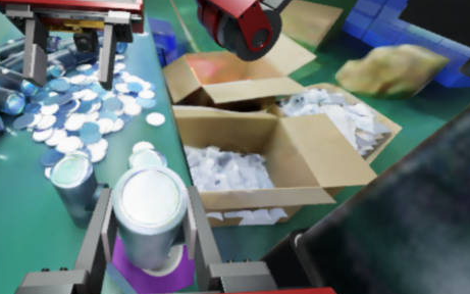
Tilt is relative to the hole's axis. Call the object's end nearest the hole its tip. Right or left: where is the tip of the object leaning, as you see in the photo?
right

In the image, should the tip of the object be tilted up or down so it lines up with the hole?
up

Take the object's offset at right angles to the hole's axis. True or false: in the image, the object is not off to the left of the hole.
False

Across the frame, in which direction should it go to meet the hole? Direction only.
right

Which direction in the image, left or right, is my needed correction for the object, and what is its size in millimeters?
Right, 14.3 mm
